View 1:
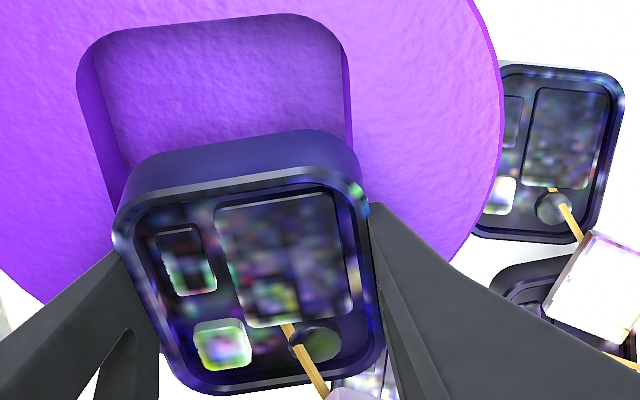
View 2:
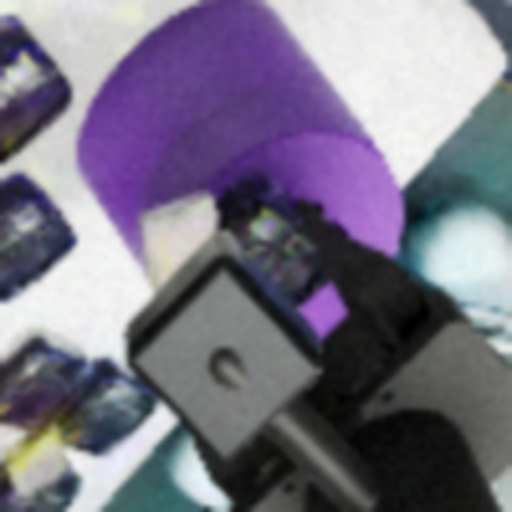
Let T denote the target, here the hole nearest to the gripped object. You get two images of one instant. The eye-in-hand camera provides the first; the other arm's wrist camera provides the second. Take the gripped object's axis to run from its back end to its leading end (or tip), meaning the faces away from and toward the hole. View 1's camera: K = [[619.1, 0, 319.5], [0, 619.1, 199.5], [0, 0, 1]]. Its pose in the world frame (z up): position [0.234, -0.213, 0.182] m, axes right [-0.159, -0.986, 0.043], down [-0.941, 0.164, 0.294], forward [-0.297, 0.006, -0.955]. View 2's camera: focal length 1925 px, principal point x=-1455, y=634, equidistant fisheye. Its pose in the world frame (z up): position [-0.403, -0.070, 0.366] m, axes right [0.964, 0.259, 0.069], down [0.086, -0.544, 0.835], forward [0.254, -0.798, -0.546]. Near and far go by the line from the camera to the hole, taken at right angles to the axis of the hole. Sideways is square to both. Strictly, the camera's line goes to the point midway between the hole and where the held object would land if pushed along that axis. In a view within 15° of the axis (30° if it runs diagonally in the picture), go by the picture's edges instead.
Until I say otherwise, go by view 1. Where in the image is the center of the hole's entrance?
x=230, y=169
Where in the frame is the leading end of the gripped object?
x=262, y=250
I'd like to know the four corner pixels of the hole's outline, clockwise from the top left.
x=57, y=35, x=345, y=6, x=359, y=270, x=141, y=295
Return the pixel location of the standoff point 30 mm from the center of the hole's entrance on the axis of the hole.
x=222, y=286
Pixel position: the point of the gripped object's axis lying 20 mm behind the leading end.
x=260, y=333
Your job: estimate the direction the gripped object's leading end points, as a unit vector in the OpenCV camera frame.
[-0.07, -0.58, 0.81]
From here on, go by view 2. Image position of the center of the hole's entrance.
x=283, y=253
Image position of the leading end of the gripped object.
x=254, y=239
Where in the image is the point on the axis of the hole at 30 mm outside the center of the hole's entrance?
x=319, y=318
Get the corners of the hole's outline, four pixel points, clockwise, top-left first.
x=199, y=256, x=291, y=170, x=364, y=251, x=275, y=330
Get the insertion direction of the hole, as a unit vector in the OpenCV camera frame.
[0.21, -0.78, 0.60]
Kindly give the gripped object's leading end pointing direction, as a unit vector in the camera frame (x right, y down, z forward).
[0.24, -0.75, 0.62]
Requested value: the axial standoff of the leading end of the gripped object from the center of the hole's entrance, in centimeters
0.21 cm
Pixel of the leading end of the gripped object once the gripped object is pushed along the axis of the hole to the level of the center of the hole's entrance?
x=252, y=234
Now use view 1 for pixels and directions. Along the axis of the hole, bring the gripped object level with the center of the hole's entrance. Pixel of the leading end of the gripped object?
x=261, y=243
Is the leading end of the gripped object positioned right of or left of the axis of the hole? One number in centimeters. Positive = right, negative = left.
0.59
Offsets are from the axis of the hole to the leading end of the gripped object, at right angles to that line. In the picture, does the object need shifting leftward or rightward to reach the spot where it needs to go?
It needs shifting leftward.
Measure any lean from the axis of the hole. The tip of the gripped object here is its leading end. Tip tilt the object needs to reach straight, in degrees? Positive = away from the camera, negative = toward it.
+2°
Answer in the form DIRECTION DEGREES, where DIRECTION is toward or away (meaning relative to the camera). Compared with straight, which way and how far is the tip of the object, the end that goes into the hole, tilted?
toward 2
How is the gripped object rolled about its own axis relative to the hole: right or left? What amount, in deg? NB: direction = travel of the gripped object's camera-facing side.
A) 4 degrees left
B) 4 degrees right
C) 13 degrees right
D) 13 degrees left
A
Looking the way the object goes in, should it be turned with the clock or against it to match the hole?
With it
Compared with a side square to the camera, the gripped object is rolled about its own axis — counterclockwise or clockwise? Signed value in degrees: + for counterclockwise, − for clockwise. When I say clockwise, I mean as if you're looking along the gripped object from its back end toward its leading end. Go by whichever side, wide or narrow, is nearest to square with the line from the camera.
12
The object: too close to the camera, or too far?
Too far
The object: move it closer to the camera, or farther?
Closer
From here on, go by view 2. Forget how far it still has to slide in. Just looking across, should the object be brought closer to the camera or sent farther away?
farther away
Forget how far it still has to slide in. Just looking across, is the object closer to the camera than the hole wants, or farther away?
closer
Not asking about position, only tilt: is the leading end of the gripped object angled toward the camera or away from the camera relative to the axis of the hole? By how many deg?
Away, 2 degrees
